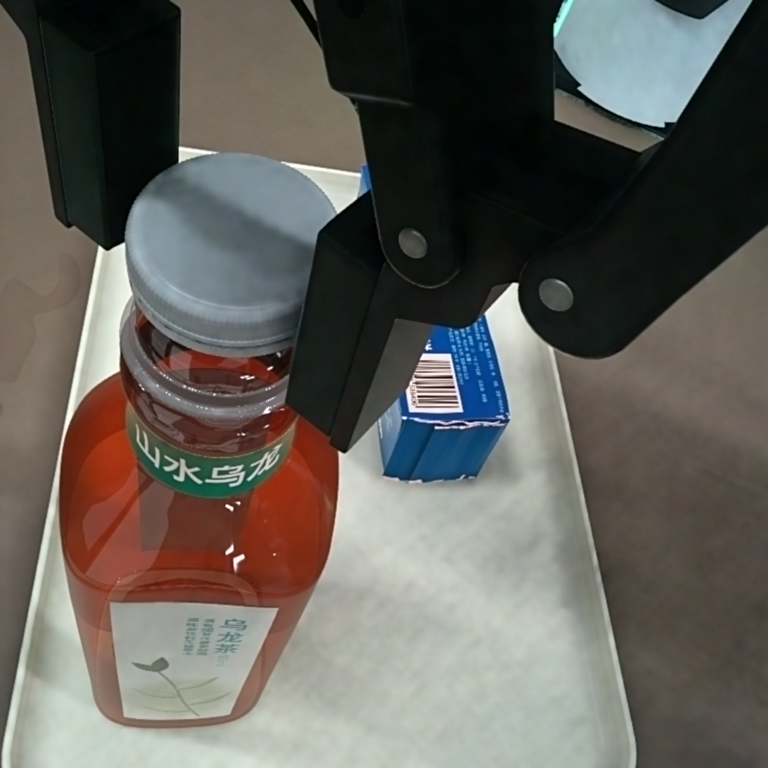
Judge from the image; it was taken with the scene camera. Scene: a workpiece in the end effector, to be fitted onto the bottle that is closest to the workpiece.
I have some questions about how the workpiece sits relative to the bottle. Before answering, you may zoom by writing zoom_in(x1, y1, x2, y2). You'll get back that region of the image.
zoom_in(90, 80, 460, 450)
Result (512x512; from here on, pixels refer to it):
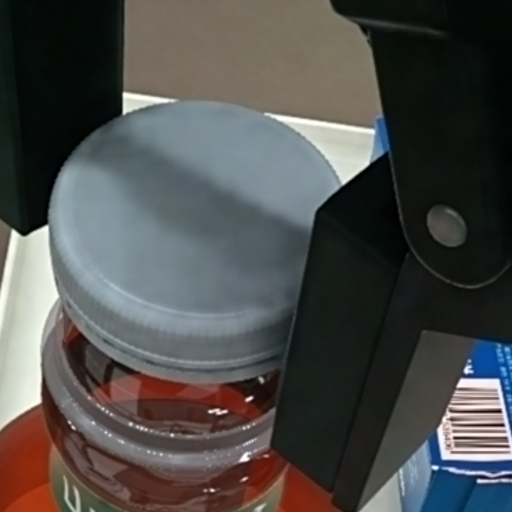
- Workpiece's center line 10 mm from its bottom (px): (204,213)
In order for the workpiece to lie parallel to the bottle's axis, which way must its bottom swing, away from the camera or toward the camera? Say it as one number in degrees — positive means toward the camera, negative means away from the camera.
5.4
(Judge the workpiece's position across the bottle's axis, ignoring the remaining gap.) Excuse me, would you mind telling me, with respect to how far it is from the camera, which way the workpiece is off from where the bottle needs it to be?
Too far from the camera
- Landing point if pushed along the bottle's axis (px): (200,282)
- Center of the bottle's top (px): (189,290)
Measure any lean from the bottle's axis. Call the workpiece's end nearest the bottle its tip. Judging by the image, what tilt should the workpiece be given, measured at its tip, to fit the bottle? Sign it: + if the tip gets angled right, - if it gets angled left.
-4.2°
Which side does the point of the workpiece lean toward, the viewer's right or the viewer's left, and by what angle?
The viewer's right, 4.2°
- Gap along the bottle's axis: 5.0 mm
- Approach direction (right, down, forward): [-0.24, 0.54, 0.80]
